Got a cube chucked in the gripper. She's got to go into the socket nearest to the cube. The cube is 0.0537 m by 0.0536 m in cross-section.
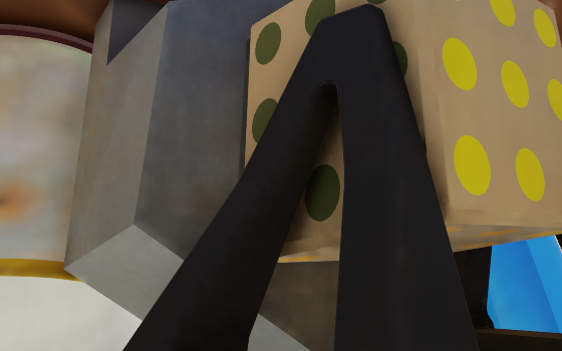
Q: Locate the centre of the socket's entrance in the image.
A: x=327, y=138
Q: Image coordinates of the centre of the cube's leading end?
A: x=336, y=147
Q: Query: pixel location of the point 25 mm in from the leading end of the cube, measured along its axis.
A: x=409, y=121
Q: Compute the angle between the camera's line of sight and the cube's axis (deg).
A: 42.9
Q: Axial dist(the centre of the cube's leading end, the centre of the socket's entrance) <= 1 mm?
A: no
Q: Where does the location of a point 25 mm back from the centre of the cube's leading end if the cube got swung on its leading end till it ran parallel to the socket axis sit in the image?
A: x=404, y=109
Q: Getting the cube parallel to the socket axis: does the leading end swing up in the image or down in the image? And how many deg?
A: 6.6° down
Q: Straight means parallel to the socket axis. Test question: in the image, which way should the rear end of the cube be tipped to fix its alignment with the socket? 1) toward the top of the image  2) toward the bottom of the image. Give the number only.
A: 1
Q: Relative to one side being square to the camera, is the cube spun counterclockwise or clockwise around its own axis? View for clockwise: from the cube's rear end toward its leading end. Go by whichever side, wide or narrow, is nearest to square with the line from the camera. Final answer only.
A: clockwise
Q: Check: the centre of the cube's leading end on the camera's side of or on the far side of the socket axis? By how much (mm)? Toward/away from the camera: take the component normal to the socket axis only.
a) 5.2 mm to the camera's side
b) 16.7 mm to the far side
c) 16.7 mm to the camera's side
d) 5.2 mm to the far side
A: c
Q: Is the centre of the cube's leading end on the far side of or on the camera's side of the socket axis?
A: camera's side
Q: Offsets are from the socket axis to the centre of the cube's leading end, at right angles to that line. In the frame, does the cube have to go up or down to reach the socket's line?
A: It has to go up in the frame.
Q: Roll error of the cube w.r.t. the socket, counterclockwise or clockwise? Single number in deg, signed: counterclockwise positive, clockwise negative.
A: 4.3
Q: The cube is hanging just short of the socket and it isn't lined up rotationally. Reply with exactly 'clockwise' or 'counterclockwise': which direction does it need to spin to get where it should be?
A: clockwise
